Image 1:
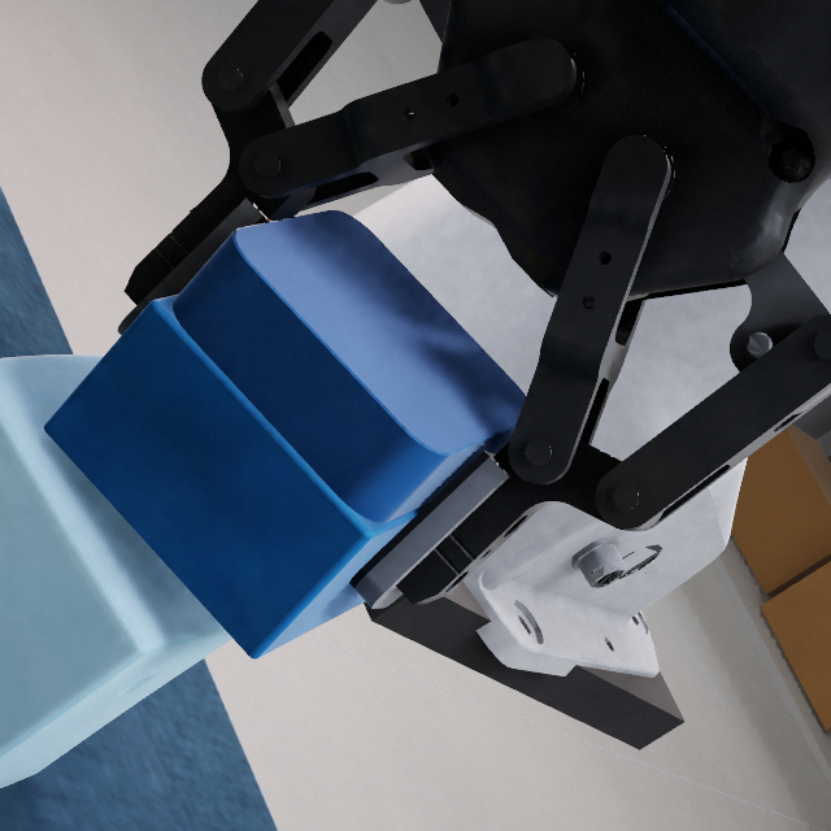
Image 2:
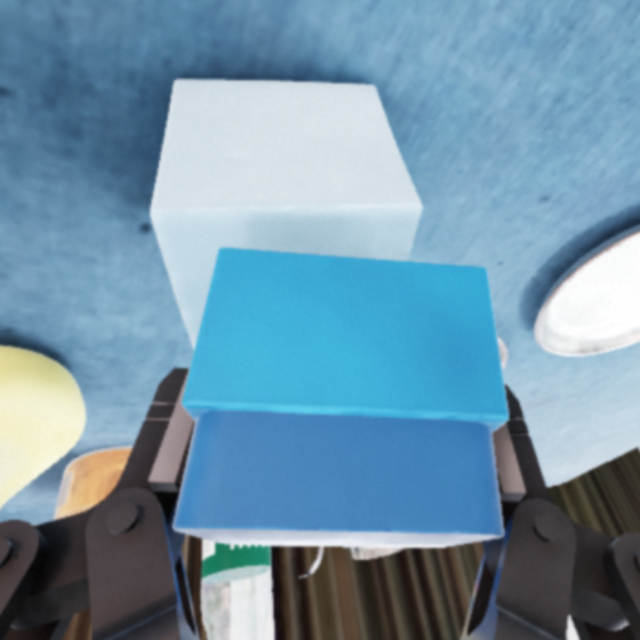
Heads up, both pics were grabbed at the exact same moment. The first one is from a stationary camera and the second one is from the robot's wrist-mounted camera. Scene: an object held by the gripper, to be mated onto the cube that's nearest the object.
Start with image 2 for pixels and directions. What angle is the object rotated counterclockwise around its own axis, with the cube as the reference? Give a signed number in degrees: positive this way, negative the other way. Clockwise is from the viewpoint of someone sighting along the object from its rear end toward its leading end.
2
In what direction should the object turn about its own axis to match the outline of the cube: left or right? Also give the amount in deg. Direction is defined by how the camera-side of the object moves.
Right, 2°
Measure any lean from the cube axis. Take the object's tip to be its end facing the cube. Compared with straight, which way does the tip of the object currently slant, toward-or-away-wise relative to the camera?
Toward the camera
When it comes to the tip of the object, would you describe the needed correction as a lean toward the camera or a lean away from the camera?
Away
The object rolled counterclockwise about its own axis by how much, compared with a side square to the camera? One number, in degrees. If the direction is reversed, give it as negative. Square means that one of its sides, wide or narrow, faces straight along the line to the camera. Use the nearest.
-3
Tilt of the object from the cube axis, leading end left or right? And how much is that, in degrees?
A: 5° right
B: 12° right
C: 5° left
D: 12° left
B
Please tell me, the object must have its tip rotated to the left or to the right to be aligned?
To the left.
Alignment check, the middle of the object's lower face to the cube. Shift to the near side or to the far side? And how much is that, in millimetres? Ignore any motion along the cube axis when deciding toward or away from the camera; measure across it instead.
Far side, 2.1 mm
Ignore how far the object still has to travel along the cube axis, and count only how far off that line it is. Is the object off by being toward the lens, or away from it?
Toward the lens, 2.1 mm.
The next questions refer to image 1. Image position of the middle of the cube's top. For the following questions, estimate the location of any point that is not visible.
(129, 487)
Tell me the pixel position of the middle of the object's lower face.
(217, 514)
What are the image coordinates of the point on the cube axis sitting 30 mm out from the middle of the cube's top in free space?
(244, 406)
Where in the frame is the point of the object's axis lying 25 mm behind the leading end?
(293, 430)
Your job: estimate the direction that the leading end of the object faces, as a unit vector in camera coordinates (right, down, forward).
[-0.63, 0.68, 0.37]
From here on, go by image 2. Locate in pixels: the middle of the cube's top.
(294, 301)
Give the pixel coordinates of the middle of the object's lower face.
(347, 320)
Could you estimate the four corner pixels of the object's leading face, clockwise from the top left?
(217, 246), (489, 266), (430, 367), (250, 357)
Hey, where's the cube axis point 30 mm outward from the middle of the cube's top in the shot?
(304, 390)
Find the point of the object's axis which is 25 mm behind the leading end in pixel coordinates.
(343, 406)
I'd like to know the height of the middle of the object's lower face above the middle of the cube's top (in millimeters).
11.7 mm
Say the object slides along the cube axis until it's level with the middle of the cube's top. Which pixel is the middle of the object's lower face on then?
(341, 289)
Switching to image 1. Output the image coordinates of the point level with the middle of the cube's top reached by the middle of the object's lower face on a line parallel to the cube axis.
(173, 544)
